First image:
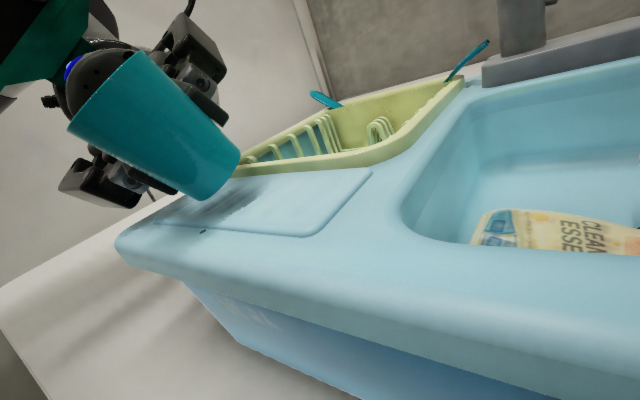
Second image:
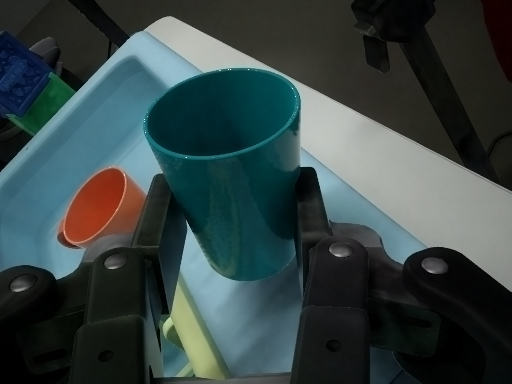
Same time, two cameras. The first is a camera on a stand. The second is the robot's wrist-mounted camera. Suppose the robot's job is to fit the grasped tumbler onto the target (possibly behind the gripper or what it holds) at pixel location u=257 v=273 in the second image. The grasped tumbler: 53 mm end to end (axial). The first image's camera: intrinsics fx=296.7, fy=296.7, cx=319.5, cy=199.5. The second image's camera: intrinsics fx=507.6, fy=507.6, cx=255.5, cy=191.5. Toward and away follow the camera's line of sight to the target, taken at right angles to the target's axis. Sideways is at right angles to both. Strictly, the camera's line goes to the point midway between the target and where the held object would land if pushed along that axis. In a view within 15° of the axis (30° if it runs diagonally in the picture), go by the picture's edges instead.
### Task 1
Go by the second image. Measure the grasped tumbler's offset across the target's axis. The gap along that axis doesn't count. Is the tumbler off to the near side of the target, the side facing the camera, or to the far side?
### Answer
near

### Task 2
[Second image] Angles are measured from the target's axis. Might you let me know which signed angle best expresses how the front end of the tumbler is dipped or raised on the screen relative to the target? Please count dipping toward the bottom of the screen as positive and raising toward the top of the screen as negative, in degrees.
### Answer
+24°

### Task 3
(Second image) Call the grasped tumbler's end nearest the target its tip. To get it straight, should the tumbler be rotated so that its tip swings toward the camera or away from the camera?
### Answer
Toward the camera

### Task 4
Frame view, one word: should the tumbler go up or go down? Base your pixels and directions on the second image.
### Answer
down

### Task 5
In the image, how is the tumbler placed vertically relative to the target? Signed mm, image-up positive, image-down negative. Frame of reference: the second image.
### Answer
+7 mm

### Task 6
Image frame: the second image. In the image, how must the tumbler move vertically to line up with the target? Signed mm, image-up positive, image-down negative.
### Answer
-7 mm
